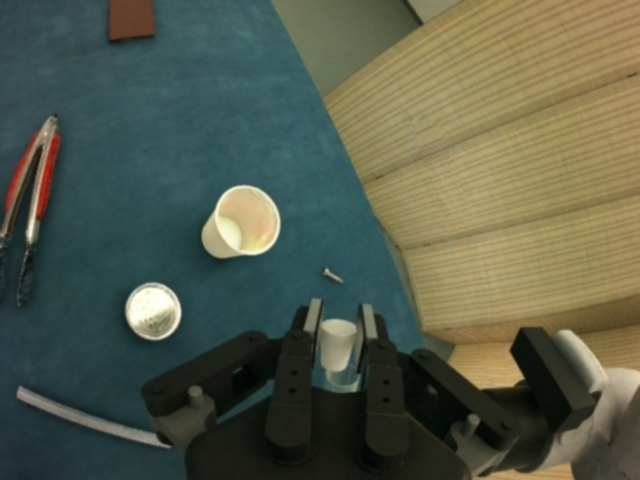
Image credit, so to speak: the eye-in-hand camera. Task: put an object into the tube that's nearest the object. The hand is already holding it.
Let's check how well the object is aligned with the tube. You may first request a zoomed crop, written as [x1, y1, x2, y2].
[270, 290, 380, 400]
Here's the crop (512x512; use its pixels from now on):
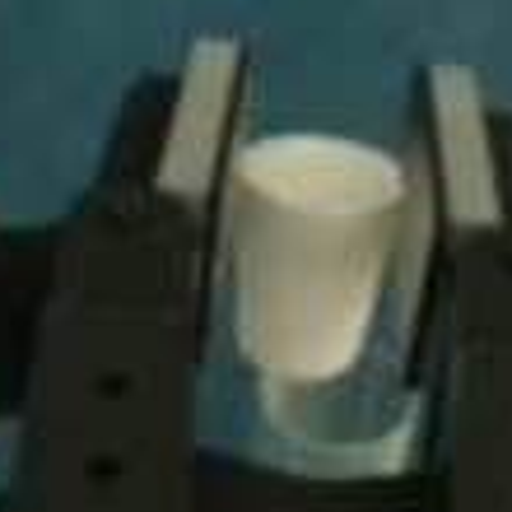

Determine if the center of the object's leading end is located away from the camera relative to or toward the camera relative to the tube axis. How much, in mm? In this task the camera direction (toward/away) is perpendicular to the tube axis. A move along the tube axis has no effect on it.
0.2 mm away

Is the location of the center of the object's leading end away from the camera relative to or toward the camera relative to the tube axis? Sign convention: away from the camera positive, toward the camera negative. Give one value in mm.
0.2

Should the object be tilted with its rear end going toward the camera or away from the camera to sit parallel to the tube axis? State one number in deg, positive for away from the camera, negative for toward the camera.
-12

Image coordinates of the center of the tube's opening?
(339, 390)

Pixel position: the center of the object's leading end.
(296, 349)

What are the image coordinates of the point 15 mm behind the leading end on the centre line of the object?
(311, 249)

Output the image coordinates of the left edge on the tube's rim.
(268, 378)

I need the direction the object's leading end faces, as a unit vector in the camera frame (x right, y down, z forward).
[-0.11, 0.98, 0.17]

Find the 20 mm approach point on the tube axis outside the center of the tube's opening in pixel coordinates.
(360, 279)

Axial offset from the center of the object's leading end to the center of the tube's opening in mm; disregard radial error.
6.1 mm

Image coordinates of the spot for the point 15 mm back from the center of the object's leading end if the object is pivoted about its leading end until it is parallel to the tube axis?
(309, 264)

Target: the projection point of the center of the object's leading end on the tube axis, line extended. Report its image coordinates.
(345, 358)

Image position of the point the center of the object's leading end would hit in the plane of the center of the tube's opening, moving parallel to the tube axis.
(291, 381)
